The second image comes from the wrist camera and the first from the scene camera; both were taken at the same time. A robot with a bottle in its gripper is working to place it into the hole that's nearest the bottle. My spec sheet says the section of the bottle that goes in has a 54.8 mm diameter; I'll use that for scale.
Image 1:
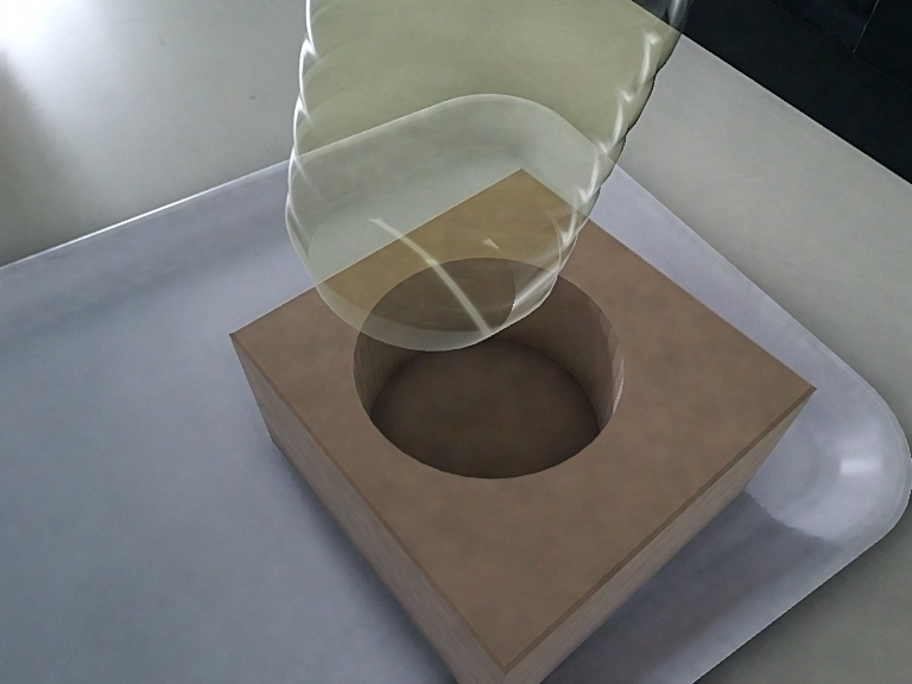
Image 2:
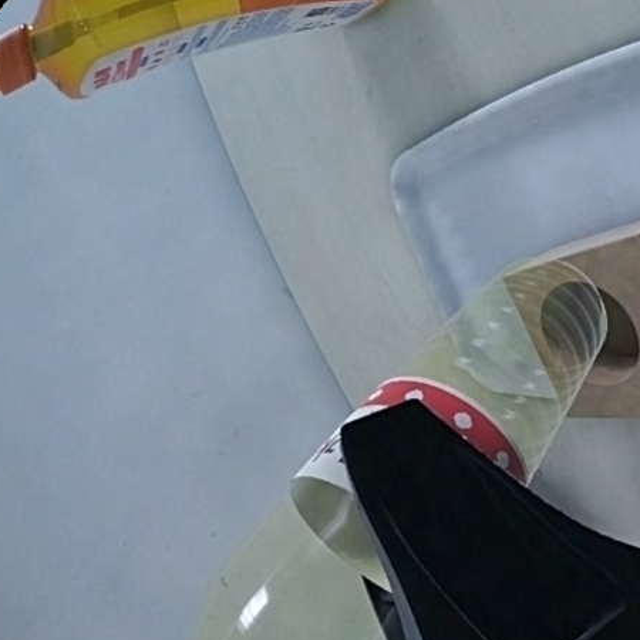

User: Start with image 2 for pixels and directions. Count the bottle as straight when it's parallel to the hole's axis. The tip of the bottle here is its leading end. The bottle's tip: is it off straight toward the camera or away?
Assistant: Away, by 10°.
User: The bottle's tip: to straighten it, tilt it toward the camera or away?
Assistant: Toward, by 10°.
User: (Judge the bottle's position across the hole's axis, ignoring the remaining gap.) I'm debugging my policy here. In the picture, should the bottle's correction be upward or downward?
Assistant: Downward
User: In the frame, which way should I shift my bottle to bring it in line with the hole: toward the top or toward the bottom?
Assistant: bottom
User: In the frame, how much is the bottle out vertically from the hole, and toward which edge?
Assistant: 21 mm, toward the top edge
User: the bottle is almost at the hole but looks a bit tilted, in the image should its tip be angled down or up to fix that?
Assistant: its tip should be angled down.
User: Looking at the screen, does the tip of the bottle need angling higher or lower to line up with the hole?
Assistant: Lower
